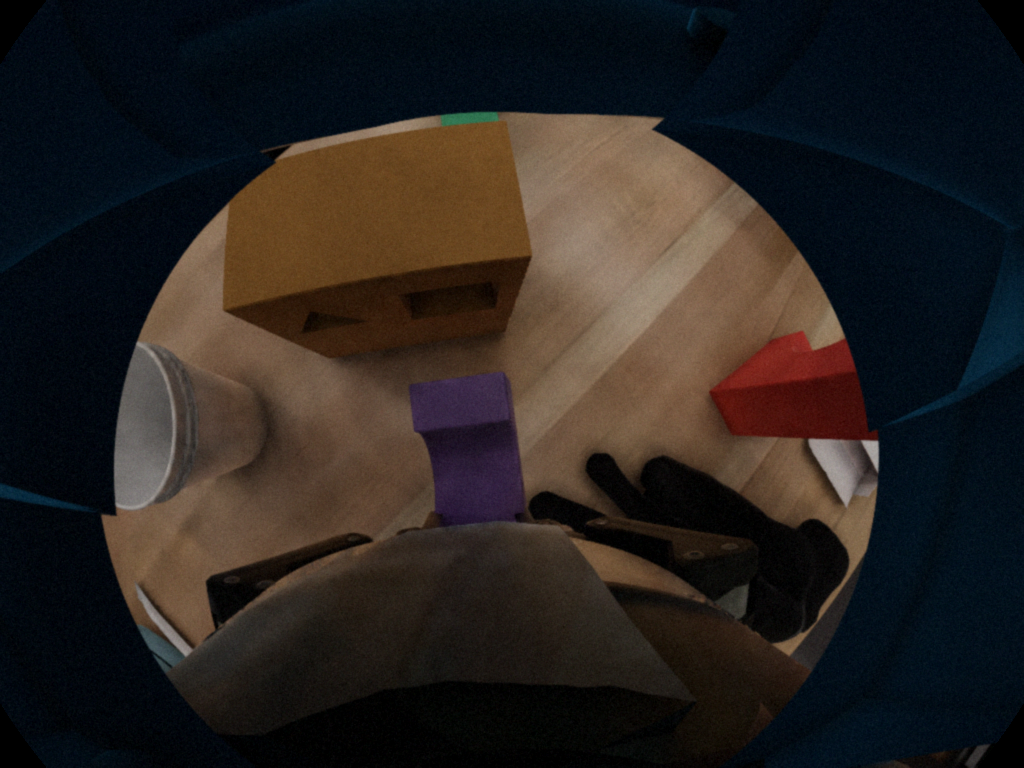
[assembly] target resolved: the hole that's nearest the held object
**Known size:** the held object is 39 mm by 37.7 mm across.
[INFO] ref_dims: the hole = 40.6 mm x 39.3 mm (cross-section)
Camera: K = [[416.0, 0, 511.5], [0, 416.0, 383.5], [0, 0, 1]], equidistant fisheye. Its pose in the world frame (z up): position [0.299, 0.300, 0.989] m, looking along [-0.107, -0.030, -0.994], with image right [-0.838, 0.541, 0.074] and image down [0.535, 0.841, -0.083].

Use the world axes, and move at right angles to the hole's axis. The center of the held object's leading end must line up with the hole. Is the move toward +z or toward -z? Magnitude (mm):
+z, 6 mm
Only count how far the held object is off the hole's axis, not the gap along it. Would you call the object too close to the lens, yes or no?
No
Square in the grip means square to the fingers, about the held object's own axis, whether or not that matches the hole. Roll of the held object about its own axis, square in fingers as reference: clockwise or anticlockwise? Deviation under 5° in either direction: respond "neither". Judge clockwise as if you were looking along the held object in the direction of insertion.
anticlockwise
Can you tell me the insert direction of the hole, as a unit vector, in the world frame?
[-0.41, -0.91, 0.00]
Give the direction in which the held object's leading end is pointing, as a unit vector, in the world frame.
[-0.43, -0.90, 0.00]
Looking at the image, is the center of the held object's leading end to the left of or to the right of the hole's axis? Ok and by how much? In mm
0 mm
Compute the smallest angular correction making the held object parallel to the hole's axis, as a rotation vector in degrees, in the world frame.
[0, 0, 1]
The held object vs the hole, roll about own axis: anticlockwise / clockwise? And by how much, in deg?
anticlockwise, 8°
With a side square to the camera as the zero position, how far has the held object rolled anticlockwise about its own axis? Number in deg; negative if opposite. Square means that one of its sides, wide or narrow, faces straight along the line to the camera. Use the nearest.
9
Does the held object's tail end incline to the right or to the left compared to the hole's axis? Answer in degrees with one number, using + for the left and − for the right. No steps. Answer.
1
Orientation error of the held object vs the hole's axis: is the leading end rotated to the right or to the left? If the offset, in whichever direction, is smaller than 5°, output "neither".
neither
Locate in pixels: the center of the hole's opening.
[451, 302]
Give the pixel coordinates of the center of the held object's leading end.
[463, 381]
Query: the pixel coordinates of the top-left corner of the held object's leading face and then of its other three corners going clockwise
[407, 384], [504, 370], [510, 379], [431, 390]
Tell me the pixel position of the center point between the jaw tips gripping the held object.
[479, 530]
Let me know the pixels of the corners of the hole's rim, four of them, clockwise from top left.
[397, 294], [501, 280], [495, 308], [412, 320]
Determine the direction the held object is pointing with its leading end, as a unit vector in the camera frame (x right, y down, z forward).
[-0.13, -0.99, 0.08]
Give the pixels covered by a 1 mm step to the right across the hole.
2.4
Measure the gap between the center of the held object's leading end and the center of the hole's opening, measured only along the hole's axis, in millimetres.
33 mm
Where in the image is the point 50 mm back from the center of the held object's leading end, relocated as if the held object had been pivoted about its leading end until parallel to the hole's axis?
[481, 497]
